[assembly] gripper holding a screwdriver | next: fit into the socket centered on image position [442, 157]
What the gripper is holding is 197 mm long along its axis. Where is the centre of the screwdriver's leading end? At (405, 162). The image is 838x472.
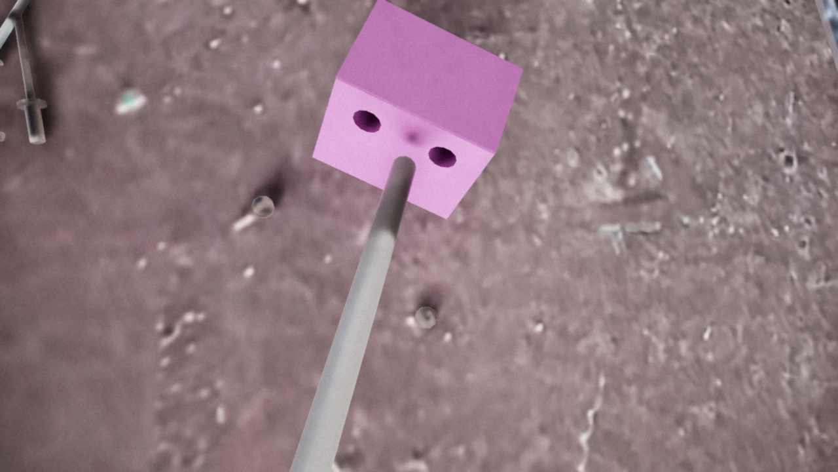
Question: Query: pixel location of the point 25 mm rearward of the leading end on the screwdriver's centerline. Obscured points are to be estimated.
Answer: (379, 246)

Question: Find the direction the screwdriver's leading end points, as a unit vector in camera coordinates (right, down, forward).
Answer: [0.18, -0.72, 0.67]

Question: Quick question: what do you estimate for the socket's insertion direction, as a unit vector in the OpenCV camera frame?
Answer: [0.30, -0.80, 0.51]

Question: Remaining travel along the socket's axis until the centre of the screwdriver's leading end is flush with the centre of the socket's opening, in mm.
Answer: 6 mm

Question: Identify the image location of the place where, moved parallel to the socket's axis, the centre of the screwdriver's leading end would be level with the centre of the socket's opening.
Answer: (414, 141)

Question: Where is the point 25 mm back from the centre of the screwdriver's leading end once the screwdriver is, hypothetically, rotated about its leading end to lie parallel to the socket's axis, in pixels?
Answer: (365, 256)

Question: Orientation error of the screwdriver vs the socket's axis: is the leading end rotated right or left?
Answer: Left

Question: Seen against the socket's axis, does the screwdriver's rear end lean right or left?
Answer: Right

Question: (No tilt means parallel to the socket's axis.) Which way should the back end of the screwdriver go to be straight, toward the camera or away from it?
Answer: Away from the camera, by 11°.

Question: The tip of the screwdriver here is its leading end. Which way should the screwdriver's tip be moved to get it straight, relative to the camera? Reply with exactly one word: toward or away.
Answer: toward

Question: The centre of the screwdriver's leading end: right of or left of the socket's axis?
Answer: Left

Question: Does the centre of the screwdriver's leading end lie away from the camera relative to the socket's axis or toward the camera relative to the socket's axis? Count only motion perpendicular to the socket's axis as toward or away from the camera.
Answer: Toward

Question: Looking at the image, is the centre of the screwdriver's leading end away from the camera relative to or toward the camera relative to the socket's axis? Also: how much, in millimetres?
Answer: Toward, 2 mm
